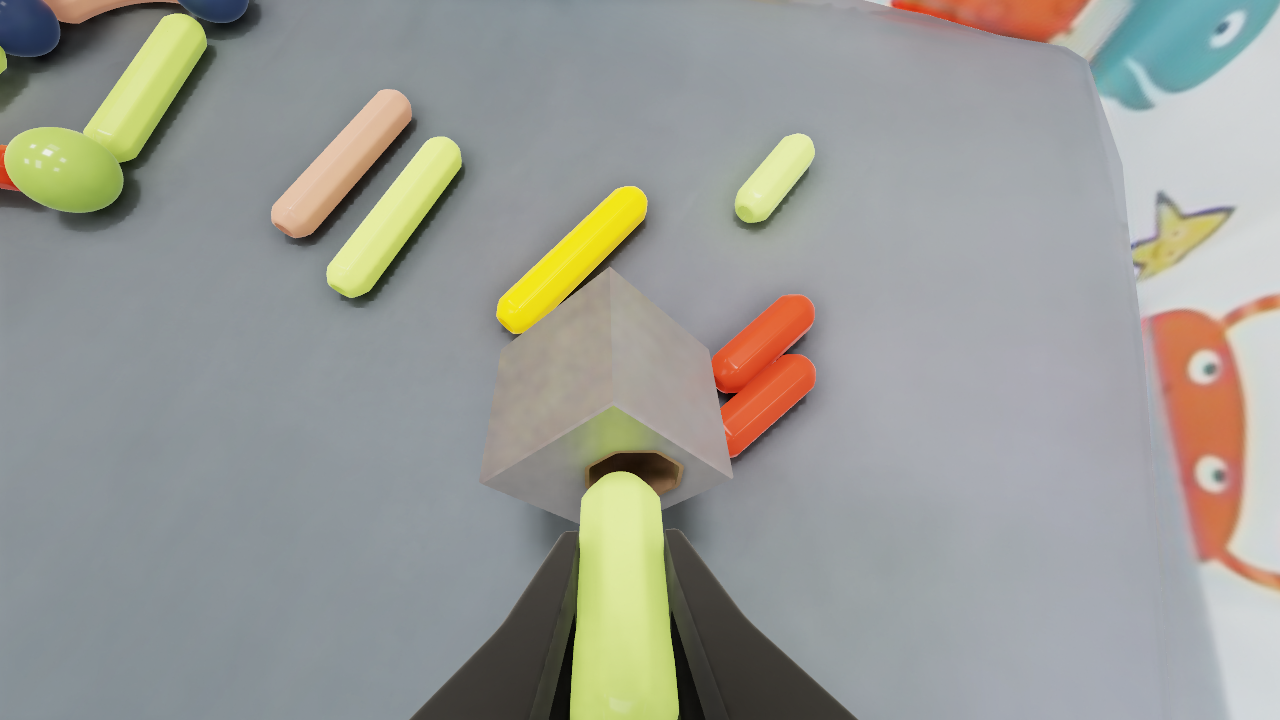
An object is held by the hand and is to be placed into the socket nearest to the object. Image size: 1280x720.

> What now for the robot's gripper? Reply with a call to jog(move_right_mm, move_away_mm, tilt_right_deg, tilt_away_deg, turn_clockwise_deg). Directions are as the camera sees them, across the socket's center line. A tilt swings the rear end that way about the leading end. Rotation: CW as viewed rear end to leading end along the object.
jog(3.3, -1.6, 1, 10, 0)
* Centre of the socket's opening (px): (633, 477)
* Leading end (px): (620, 486)
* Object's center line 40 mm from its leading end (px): (623, 665)
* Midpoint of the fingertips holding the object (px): (621, 553)
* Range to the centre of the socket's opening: 12.9 cm
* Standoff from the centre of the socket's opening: 1 mm
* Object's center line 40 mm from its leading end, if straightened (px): (626, 678)
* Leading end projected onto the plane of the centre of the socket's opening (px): (619, 481)
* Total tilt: 10°
